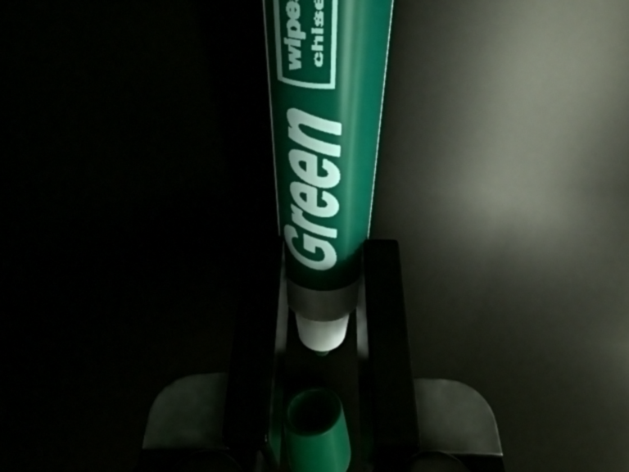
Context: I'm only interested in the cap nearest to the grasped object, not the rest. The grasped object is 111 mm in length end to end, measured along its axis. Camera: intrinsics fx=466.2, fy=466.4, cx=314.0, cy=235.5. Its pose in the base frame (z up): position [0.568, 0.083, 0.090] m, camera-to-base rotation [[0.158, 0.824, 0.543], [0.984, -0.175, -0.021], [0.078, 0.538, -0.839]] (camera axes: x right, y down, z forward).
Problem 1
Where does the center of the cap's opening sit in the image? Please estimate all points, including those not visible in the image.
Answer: (311, 409)

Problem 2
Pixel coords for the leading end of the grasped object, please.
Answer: (321, 351)

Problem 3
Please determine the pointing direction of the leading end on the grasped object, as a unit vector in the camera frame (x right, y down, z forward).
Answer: [0.00, 0.77, 0.64]

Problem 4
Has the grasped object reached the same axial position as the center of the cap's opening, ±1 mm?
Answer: No

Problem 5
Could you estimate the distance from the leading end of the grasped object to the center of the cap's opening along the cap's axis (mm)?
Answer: 20.3

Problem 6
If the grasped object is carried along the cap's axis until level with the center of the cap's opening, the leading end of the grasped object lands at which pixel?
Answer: (332, 402)

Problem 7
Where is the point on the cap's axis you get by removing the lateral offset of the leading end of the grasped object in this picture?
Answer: (298, 358)

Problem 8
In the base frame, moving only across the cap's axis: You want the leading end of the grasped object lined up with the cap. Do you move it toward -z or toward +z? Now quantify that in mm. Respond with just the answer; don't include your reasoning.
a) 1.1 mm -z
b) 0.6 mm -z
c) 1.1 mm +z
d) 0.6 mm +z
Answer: c

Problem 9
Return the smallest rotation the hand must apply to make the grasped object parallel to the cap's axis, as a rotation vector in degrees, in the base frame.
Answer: [0, -7, 9]

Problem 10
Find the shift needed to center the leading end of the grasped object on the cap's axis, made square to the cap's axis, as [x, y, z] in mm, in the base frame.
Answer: [0.0, -5.8, 1.1]

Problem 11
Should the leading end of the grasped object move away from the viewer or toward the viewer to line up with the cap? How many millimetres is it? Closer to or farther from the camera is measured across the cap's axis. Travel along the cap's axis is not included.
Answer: 0.5 mm toward

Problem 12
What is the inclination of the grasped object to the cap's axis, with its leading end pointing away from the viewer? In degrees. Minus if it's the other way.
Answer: 7.7

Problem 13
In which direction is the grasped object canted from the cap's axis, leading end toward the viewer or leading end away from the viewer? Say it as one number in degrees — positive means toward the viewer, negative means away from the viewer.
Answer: -7.7
